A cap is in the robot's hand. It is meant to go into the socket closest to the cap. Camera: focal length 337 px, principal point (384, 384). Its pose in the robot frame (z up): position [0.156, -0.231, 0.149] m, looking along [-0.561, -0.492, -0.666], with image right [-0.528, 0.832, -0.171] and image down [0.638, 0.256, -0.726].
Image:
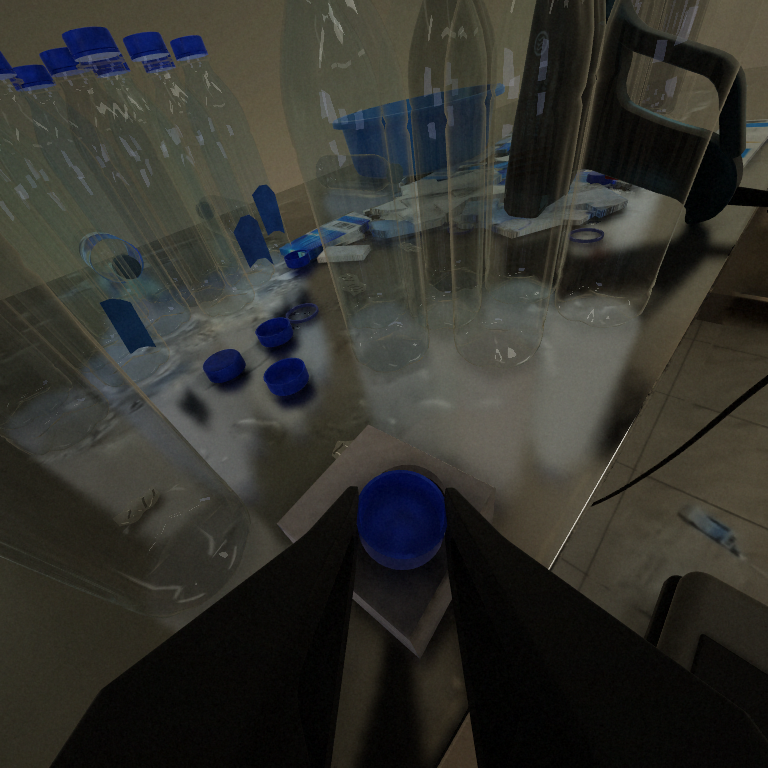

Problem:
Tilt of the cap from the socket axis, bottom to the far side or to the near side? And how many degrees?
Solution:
far side, 2 degrees
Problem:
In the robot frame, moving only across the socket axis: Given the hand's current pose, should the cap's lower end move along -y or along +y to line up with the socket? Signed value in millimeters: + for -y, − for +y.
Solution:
6.1
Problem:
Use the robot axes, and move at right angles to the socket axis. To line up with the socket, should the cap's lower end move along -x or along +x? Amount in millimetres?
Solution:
-x, 11.7 mm
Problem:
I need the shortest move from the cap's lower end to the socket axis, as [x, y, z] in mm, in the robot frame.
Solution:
[-11.7, -6.1, 0.0]
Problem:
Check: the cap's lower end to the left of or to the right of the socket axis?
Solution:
left
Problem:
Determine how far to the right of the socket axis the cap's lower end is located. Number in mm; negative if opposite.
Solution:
-3.9
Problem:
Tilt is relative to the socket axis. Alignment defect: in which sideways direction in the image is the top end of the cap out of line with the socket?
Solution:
Right
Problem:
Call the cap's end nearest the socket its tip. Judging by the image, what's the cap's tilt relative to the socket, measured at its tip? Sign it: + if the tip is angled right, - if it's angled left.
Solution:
-8°
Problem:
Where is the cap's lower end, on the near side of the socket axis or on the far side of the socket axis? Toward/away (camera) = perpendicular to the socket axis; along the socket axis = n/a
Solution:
near side
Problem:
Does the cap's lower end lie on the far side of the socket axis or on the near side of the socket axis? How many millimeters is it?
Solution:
near side, 12.6 mm
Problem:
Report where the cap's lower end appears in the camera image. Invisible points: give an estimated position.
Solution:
(400, 525)
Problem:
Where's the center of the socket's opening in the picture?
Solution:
(405, 500)
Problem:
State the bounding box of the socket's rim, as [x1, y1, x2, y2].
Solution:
[364, 464, 447, 543]
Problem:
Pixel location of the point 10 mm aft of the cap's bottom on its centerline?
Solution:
(401, 511)
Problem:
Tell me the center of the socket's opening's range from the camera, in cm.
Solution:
13.8 cm
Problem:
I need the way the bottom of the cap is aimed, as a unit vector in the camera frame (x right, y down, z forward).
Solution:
[0.02, 0.73, 0.68]
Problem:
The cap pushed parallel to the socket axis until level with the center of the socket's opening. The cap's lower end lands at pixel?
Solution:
(403, 534)
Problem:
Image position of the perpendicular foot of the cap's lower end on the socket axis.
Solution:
(402, 490)
